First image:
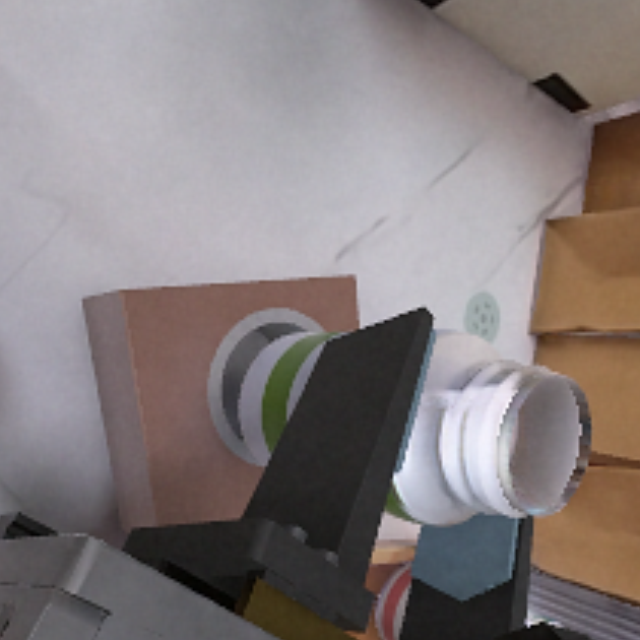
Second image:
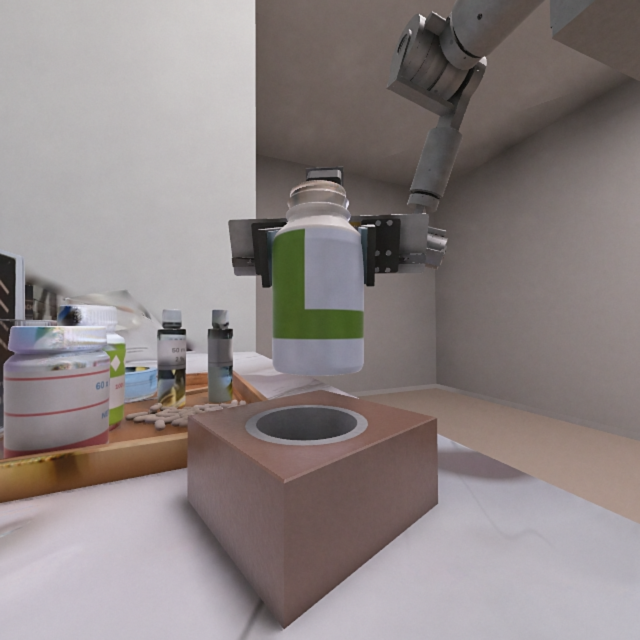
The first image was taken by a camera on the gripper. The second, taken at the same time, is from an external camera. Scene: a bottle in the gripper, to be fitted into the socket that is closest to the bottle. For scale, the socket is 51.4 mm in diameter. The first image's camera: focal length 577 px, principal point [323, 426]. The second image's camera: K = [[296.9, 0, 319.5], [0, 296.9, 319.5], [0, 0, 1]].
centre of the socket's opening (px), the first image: [281, 389]
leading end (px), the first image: [298, 405]
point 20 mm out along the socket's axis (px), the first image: [311, 392]
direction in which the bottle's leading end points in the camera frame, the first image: [-0.59, -0.12, 0.80]
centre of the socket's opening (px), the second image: [307, 421]
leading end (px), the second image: [318, 369]
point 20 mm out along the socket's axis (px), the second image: [306, 382]
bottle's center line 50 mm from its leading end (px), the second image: [318, 277]
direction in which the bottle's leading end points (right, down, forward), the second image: [0.00, 1.00, -0.03]
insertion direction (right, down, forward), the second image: [0.01, 1.00, -0.02]
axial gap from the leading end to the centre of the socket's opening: 25 mm
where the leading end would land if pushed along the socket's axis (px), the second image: [318, 416]
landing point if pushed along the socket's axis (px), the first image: [260, 399]
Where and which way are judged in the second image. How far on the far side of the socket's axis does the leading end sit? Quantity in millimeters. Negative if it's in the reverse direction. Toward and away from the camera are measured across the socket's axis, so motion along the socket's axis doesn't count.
+8
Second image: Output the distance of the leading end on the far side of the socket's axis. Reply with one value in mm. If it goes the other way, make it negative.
+8
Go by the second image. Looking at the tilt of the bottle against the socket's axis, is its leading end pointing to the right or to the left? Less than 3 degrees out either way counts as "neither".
neither
